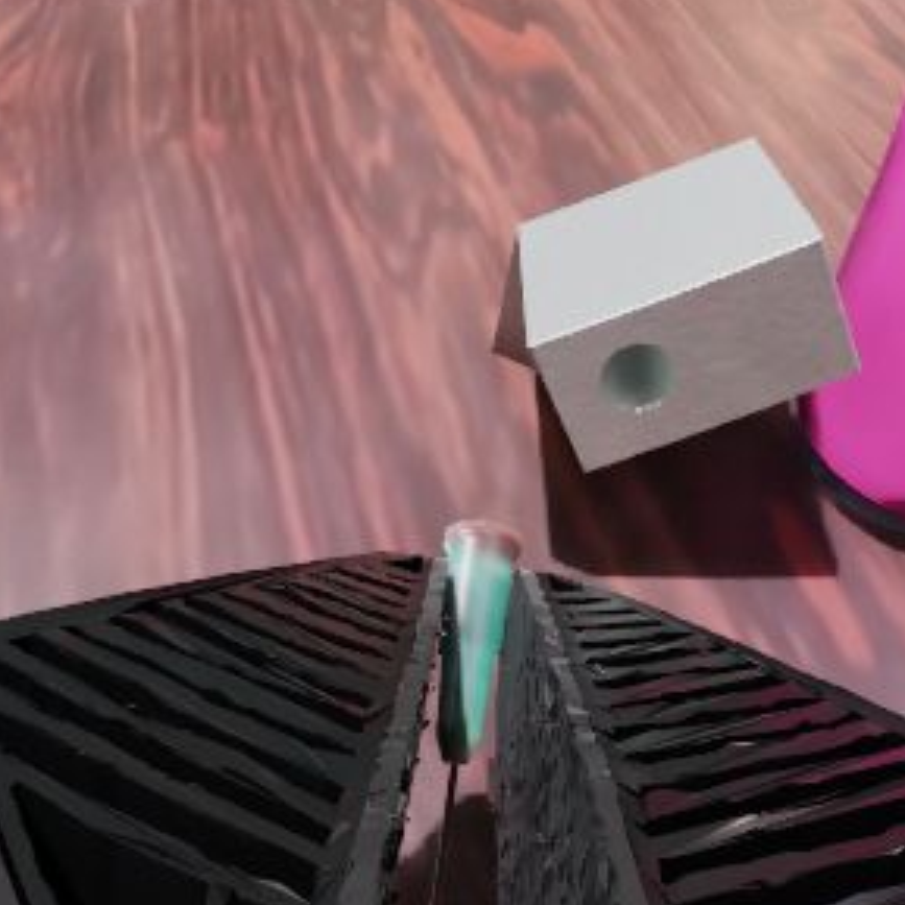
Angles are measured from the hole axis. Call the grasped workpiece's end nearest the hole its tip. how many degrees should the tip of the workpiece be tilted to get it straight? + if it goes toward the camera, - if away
-24°

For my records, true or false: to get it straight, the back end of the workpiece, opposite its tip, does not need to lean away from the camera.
True

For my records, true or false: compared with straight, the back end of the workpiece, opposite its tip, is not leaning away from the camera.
False

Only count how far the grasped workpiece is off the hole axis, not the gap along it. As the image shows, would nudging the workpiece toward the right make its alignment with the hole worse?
No

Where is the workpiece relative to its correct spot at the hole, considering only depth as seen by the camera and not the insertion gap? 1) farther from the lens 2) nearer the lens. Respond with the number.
2

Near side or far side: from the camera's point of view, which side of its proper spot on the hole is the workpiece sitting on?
Near side

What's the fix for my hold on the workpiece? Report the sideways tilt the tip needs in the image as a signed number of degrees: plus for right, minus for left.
-10°
